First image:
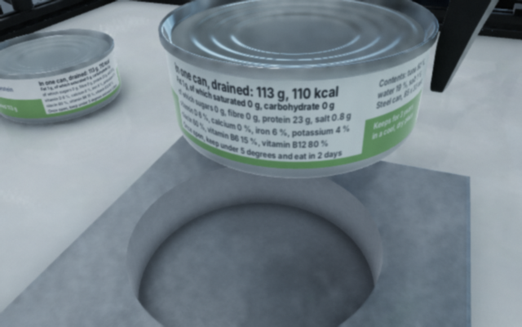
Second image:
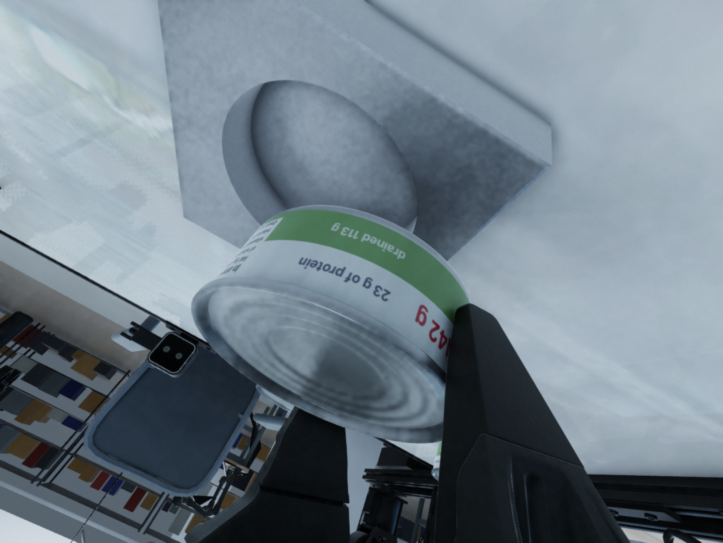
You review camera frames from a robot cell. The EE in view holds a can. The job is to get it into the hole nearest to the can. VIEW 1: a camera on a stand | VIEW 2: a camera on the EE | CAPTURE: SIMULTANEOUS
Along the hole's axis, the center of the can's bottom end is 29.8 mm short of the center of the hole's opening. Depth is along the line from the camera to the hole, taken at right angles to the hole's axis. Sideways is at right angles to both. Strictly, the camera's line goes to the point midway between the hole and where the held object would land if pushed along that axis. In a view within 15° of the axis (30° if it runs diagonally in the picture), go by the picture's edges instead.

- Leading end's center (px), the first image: (294, 114)
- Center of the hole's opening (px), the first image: (254, 235)
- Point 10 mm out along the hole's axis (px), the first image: (253, 213)
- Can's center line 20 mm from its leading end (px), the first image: (294, 61)
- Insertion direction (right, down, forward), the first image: [0.03, 0.82, 0.57]
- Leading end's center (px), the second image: (358, 293)
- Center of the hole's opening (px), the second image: (315, 195)
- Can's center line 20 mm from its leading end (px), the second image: (336, 338)
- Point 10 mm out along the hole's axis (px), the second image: (304, 209)
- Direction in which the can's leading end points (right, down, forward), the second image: [0.35, -0.71, 0.61]
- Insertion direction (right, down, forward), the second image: [0.35, -0.71, 0.61]
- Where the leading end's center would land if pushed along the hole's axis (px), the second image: (383, 240)
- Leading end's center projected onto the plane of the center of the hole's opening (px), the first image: (292, 180)
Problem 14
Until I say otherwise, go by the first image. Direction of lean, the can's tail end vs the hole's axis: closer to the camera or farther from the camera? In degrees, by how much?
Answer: 0°
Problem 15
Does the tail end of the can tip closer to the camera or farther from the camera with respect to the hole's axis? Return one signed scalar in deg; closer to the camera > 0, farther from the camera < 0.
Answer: 0
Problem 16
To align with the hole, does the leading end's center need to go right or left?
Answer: Left
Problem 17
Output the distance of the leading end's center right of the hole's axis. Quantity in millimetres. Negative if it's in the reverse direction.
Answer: 14.5
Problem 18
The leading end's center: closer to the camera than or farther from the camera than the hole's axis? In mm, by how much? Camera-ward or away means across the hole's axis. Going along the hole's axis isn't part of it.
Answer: 30.8 mm farther
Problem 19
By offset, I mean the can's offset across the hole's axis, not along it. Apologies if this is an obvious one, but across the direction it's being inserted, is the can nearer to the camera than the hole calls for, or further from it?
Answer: further
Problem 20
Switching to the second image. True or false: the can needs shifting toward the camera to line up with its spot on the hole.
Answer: True
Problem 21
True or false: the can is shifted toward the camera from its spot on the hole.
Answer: False
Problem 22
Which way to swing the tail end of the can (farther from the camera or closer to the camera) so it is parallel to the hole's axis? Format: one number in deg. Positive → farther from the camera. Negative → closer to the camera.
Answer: 0
